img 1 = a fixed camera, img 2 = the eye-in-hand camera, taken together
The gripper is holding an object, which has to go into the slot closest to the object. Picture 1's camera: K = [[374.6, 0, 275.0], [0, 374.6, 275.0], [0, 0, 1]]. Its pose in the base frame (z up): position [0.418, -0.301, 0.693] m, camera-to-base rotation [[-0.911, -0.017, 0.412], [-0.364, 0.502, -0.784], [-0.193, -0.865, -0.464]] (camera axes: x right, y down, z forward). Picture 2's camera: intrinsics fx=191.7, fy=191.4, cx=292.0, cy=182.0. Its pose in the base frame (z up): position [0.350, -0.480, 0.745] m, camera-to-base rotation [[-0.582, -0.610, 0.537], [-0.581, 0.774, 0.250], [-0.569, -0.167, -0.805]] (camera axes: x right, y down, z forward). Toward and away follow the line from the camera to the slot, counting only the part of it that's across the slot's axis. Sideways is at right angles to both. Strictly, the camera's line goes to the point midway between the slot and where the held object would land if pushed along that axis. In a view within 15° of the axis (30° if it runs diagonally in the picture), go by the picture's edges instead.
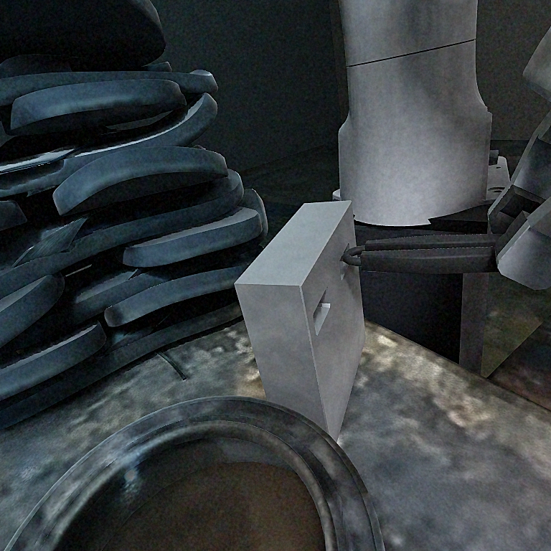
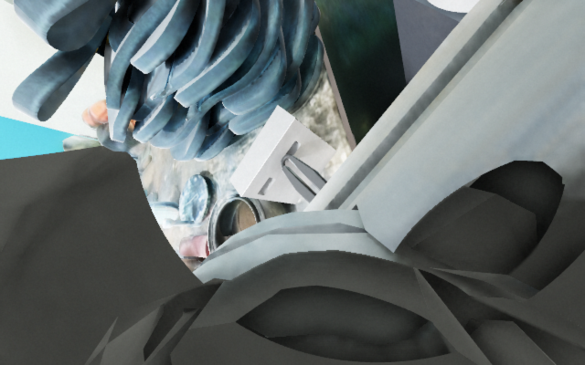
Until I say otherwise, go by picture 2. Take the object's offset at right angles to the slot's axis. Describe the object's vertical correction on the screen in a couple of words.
Move it up
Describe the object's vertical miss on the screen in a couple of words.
Too far down
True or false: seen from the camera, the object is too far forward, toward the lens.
True
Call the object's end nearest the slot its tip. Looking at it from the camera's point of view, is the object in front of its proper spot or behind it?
front
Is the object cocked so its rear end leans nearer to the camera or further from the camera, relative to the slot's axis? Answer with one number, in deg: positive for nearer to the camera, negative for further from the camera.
1
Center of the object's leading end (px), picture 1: [342, 256]
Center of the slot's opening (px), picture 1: [345, 261]
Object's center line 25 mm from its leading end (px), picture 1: [400, 254]
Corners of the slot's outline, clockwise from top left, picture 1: [348, 241], [350, 260], [341, 281], [338, 262]
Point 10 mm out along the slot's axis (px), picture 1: [366, 261]
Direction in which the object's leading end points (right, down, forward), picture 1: [-0.91, 0.00, 0.42]
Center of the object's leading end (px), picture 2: [283, 157]
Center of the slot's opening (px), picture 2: [291, 152]
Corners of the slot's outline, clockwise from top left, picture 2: [295, 140], [301, 144], [288, 162], [281, 159]
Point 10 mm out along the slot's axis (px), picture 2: [298, 157]
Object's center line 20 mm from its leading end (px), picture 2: [295, 170]
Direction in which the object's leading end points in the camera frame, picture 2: [-0.57, -0.61, 0.56]
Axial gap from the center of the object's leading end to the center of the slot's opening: 1 mm
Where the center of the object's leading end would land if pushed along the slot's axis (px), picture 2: [282, 156]
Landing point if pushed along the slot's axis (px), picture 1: [339, 256]
